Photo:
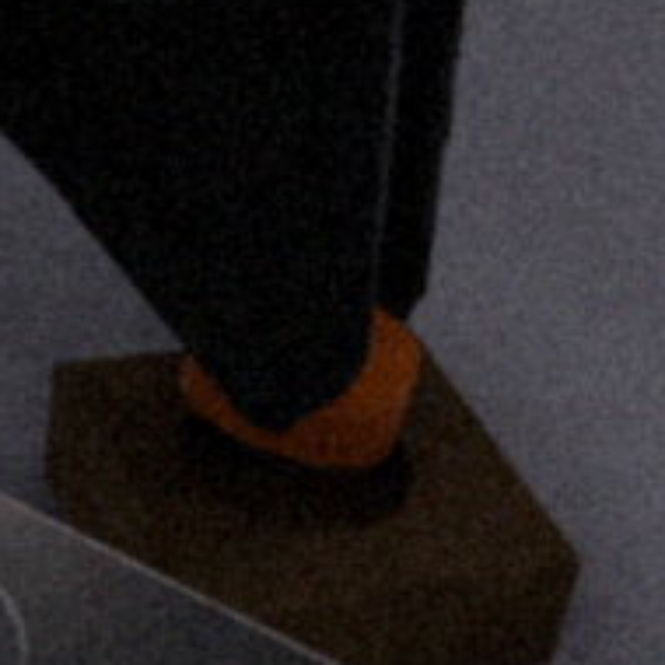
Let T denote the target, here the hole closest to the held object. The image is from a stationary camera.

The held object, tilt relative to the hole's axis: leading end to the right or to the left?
left
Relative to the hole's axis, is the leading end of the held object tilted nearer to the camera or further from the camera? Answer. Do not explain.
nearer
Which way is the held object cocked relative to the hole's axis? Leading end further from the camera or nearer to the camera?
nearer
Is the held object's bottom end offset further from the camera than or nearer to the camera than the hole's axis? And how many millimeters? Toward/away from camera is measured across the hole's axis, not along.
0 mm
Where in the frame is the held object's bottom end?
(286,414)
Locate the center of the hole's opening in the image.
(297,455)
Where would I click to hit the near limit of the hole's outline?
(284,527)
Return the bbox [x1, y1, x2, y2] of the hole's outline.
[179, 384, 412, 531]
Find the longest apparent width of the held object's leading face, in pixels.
221 px
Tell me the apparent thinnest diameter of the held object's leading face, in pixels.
79 px
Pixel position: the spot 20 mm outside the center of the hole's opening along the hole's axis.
(329,287)
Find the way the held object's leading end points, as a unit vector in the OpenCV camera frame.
[-0.39, 0.83, 0.41]
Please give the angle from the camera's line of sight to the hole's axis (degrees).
52°
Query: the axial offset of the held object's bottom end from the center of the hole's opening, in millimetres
4 mm
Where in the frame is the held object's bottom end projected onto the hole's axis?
(304,419)
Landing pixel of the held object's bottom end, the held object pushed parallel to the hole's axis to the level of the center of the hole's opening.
(279,450)
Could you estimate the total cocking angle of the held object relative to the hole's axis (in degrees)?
17°
